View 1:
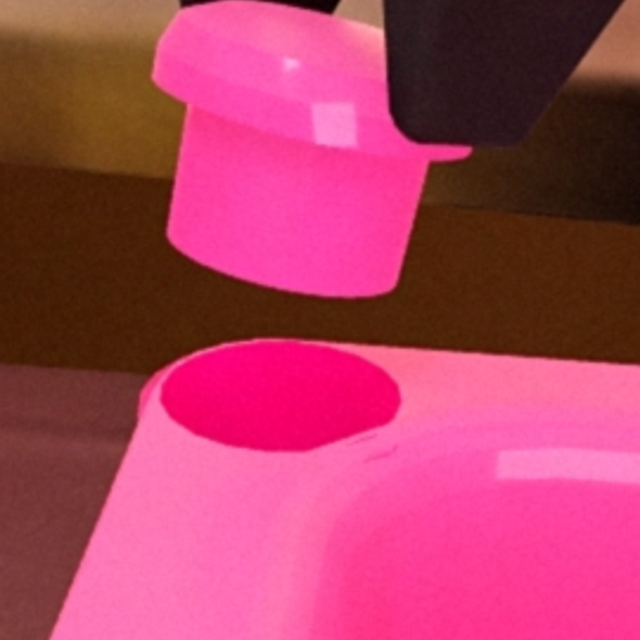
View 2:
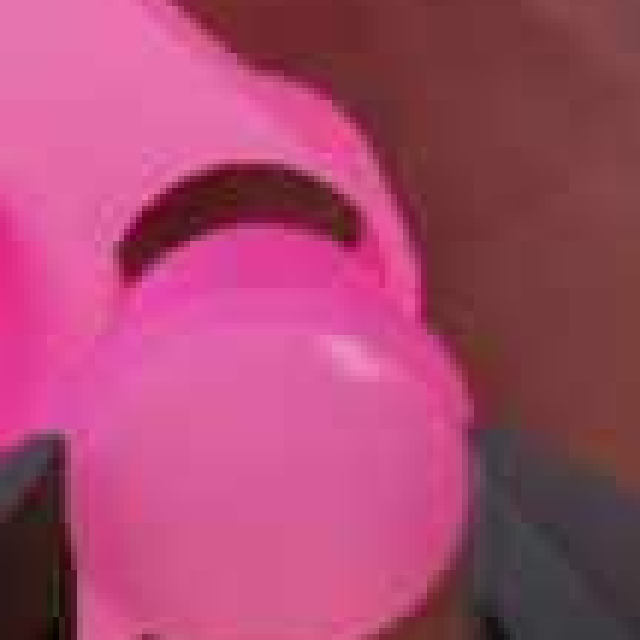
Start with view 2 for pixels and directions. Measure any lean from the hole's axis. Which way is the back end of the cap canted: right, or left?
It's canted left.
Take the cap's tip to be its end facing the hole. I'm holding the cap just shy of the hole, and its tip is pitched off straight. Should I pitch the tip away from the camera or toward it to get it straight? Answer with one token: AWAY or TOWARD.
AWAY
